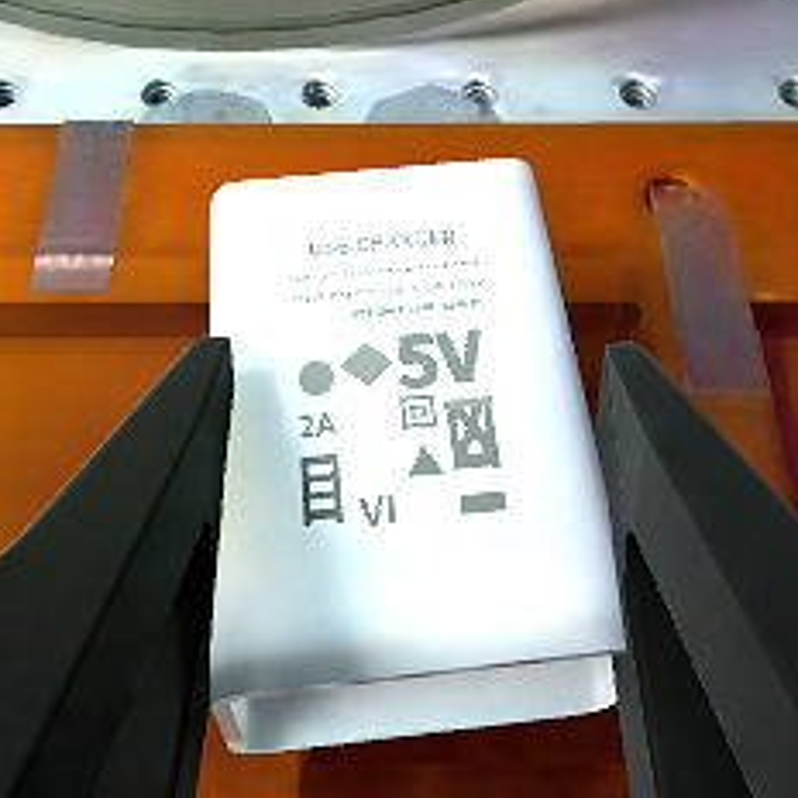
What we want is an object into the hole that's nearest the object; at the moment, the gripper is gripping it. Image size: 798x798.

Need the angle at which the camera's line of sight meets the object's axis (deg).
19.0
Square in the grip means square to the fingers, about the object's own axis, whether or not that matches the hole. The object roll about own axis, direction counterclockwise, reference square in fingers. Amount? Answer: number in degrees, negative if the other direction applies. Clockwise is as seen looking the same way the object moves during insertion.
+7.2
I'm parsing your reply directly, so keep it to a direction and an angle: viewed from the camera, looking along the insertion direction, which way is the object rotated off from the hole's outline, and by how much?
counterclockwise 6.0°
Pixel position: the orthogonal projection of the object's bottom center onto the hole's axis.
[496, 479]
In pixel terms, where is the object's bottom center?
[395, 474]
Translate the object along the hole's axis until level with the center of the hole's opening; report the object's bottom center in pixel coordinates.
[394, 501]
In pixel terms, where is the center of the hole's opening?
[491, 505]
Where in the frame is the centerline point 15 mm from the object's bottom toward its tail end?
[397, 417]
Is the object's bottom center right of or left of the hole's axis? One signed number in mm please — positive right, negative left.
-10
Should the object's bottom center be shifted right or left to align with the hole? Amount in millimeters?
10 mm right
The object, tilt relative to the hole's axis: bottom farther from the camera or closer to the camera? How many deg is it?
0.5° closer
